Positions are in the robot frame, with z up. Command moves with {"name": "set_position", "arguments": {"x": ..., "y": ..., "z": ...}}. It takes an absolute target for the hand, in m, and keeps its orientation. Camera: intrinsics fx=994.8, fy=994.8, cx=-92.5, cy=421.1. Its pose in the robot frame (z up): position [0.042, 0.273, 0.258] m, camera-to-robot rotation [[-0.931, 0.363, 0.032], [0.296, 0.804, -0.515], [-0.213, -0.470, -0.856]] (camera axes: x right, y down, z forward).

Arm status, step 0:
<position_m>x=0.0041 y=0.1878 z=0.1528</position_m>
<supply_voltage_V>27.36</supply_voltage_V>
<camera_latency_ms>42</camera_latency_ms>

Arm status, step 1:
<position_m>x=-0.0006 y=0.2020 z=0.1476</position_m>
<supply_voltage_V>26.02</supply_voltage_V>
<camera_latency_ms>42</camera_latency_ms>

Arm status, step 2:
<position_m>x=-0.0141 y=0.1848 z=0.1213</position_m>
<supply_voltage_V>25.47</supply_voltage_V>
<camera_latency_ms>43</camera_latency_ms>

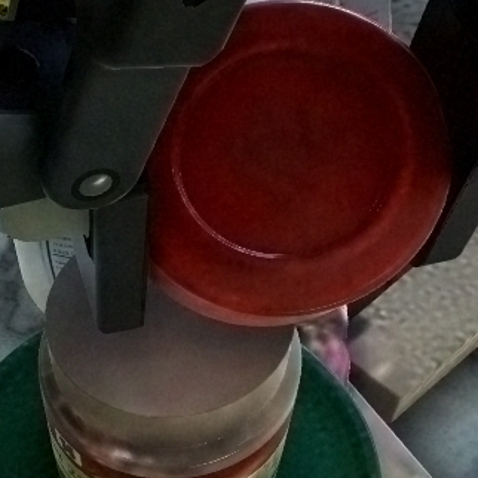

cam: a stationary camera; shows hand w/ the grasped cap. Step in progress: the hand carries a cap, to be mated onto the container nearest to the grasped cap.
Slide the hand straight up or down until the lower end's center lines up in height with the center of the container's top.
{"name": "set_position", "arguments": {"x": -0.0141, "y": 0.1848, "z": 0.1034}}
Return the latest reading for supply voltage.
25.47 V
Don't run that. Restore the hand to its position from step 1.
{"name": "set_position", "arguments": {"x": -0.0006, "y": 0.2020, "z": 0.1476}}
